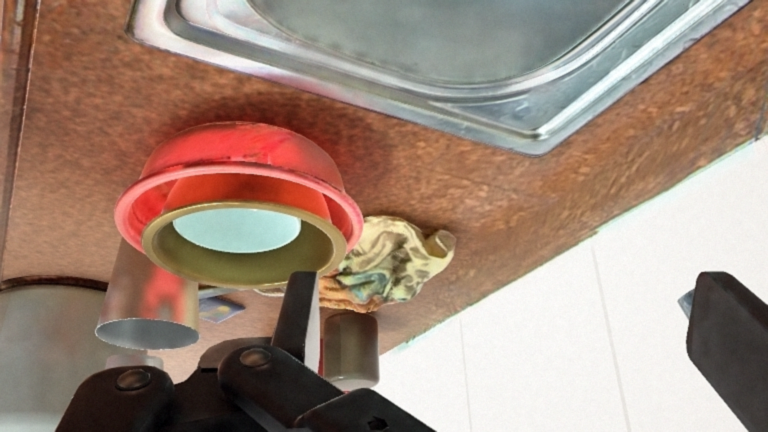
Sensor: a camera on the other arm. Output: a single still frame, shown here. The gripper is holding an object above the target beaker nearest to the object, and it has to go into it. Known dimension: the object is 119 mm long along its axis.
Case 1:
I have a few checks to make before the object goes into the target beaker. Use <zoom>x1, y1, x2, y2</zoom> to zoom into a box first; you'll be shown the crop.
<zoom>20, 222, 230, 432</zoom>
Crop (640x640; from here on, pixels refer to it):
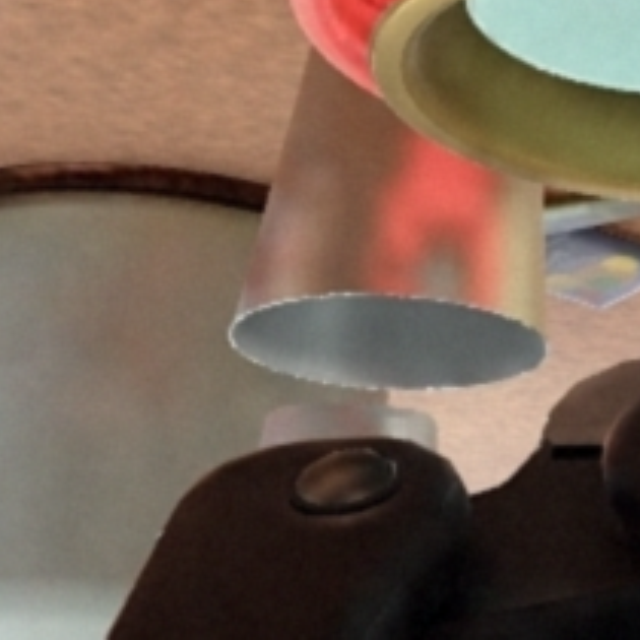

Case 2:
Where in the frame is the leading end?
[353, 412]

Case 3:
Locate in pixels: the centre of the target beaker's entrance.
[392, 345]

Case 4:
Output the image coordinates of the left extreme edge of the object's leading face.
[271, 409]

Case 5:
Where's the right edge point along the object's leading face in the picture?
[434, 414]

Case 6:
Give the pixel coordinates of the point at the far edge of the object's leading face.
[353, 420]

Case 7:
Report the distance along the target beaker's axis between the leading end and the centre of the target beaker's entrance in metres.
0.0256 m

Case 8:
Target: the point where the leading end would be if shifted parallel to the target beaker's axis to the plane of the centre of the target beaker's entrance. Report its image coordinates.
[362, 343]

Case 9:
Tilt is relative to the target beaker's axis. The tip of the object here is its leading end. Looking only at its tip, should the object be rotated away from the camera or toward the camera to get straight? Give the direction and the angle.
Away from the camera, 9°

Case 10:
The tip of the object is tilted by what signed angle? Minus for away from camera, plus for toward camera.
+9°

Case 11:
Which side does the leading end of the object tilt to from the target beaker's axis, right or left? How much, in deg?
1 degree left

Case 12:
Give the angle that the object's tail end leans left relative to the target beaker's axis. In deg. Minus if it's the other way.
-1
